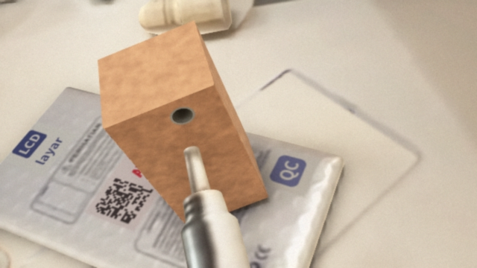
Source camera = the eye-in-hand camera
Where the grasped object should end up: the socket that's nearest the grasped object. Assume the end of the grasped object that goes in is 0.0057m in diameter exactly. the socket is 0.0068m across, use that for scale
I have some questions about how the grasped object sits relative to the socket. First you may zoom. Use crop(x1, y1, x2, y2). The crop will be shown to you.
crop(80, 50, 270, 240)
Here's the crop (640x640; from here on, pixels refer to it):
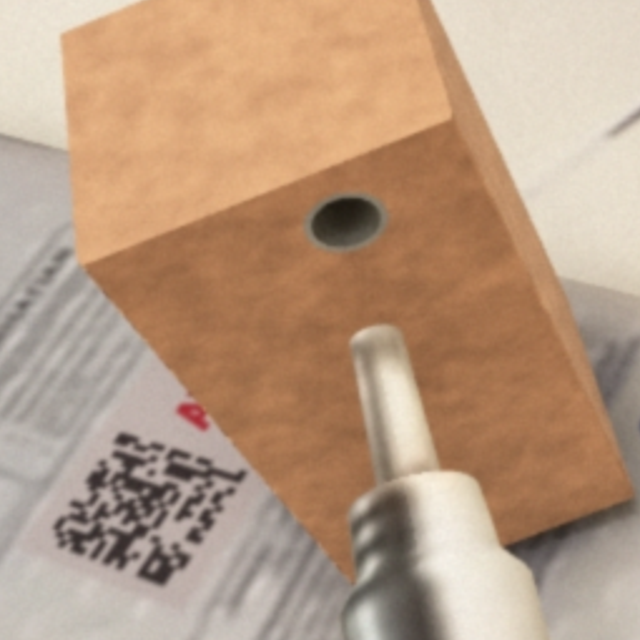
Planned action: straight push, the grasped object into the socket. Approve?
Not yet. Tilt the grasped object's tail end 11 degrees towards the camera, pivoting on its leading end. Move the grasped object 4.4 mm towards the camera. Then slide it straight in.
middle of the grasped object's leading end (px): (375,338)
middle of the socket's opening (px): (346,222)
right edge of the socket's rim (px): (380,214)
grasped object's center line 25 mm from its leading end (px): (433,585)
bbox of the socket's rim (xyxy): [311, 197, 380, 247]
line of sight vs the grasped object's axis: 61 degrees
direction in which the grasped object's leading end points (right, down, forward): [-0.25, -0.84, 0.49]
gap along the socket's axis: 11.4 mm
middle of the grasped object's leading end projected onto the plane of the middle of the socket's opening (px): (355,252)
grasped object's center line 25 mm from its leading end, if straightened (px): (428,562)
